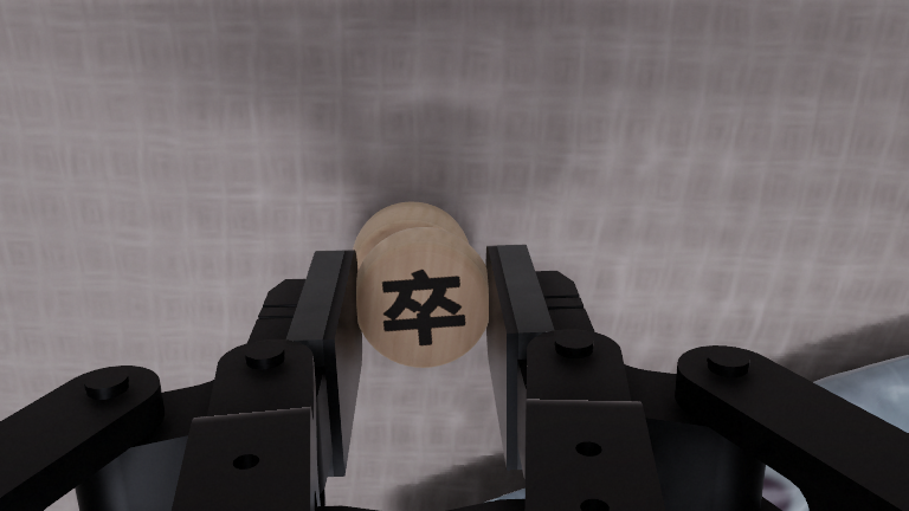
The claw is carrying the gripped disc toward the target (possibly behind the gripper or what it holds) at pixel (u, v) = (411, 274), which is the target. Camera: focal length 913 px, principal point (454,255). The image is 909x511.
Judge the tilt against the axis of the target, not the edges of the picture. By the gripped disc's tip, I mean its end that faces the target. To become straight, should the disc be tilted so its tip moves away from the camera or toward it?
It should be tilted so its tip moves toward the camera.
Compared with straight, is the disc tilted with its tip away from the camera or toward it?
It's tilted with its tip away from the camera.
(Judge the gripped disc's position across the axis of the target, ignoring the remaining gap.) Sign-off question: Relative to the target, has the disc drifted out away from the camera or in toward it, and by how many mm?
In toward the camera, 6.6 mm
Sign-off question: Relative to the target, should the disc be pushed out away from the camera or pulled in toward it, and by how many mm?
Out away from the camera, 6.6 mm
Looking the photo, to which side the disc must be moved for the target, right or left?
Left
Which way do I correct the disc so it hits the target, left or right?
left
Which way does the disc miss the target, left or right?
right
